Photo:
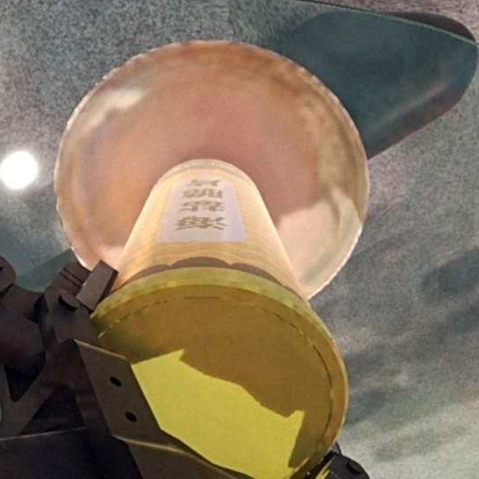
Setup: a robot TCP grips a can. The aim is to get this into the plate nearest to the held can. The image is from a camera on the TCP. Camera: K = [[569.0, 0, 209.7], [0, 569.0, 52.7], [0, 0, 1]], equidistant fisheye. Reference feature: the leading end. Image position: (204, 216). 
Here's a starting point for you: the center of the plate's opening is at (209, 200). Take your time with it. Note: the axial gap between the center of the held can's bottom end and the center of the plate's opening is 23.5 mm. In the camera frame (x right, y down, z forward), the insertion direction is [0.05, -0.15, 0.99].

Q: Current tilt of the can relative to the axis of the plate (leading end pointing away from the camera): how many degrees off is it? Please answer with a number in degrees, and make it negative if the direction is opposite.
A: 12
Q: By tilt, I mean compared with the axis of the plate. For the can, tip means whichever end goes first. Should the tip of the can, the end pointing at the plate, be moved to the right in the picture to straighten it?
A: Yes
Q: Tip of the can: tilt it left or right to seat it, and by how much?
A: Right by 2°
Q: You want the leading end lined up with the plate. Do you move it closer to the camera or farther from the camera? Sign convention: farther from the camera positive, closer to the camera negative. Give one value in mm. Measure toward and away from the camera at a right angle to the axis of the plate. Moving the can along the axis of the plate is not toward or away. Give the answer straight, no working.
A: 0
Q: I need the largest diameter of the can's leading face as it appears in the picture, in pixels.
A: 118 px
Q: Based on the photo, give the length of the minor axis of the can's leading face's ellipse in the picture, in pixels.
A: 113 px
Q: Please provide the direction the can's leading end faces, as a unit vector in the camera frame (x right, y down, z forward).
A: [-0.01, 0.04, 1.00]
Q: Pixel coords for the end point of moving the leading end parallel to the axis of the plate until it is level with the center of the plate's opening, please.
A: (206, 200)
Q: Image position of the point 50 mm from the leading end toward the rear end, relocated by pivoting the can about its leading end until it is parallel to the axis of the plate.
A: (199, 259)
